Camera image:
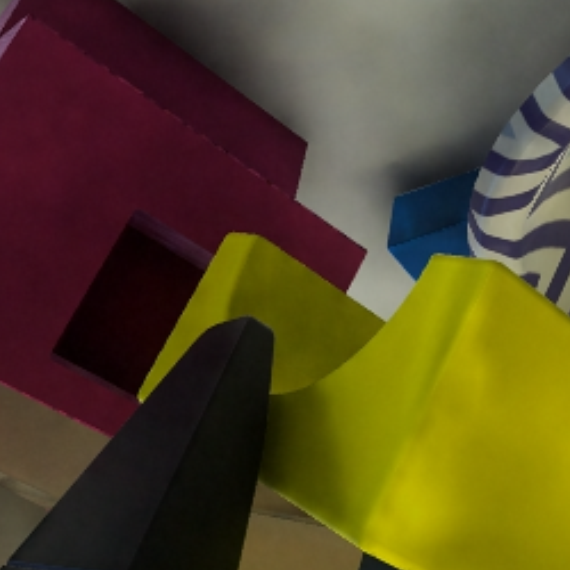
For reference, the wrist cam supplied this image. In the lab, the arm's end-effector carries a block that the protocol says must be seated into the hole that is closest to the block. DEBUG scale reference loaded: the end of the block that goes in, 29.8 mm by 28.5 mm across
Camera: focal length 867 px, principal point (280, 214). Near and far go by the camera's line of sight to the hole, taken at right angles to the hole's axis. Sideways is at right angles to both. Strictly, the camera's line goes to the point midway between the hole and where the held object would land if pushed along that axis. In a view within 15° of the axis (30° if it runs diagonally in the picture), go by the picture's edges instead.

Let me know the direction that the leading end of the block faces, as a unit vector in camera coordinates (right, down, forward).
[-0.47, -0.03, 0.88]
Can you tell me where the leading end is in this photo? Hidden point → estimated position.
(256, 356)
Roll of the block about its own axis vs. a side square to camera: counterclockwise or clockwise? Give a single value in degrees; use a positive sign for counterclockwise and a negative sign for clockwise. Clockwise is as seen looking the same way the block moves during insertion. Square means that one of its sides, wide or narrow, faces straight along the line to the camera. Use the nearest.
-9
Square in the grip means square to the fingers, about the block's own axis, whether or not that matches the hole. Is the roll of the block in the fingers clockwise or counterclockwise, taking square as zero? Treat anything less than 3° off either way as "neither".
neither
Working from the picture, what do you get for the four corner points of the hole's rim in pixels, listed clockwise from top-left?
(136, 206), (271, 291), (194, 434), (47, 358)
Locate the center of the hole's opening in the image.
(166, 322)
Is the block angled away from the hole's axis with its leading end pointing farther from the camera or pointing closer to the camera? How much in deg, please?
0°
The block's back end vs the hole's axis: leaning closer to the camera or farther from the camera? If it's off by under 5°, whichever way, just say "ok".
ok
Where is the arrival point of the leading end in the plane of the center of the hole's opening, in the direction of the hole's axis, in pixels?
(191, 330)
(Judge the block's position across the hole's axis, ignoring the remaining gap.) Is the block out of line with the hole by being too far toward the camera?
No
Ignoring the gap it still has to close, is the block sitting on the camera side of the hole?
No
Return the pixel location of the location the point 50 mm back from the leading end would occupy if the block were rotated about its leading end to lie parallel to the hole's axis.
(467, 441)
